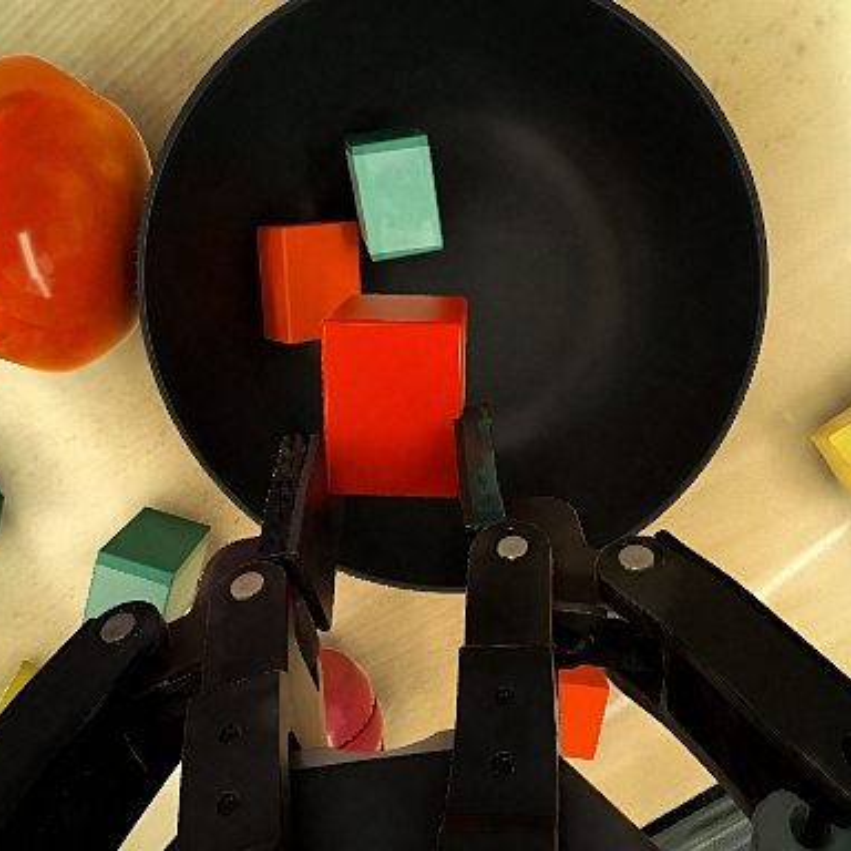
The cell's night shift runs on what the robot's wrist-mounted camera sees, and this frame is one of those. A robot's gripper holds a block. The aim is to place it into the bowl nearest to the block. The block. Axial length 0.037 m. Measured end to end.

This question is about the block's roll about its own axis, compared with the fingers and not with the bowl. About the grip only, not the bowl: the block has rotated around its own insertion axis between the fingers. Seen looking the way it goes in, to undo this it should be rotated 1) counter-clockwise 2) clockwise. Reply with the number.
1
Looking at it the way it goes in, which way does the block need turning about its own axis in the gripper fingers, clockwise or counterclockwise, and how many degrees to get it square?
10° counterclockwise
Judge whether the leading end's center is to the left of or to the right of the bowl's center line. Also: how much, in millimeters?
9 mm left
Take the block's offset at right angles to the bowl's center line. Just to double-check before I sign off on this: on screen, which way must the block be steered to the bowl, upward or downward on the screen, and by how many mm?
Upward, 10 mm
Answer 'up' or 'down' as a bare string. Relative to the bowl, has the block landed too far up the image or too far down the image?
down
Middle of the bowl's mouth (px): [450, 312]
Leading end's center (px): [408, 369]
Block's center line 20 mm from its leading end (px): [400, 390]
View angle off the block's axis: 14 degrees
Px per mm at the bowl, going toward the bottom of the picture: 3.7
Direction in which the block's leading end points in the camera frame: [0.01, -0.30, 0.95]
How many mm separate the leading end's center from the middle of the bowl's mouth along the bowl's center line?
Can't tell exactly from nearly end-on: about 20 to 42 mm. A look from the side would help.
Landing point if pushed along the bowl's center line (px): [416, 348]
